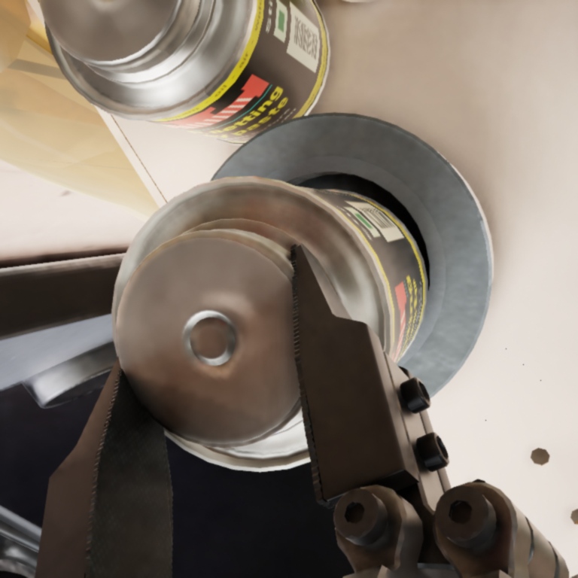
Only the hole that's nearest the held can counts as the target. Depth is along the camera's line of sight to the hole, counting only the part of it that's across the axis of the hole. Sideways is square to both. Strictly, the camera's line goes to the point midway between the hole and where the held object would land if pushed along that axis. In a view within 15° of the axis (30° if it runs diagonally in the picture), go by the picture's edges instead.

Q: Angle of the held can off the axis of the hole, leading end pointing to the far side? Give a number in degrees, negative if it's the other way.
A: 0.9
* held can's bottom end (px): [327, 289]
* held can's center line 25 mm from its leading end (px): [308, 298]
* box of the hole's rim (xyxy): [232, 171, 429, 373]
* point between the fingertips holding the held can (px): [218, 298]
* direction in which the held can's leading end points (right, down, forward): [0.29, -0.11, 0.95]
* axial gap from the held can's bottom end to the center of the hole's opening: 0.9 mm
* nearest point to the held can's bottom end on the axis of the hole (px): [326, 274]
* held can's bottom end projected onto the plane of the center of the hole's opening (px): [328, 288]
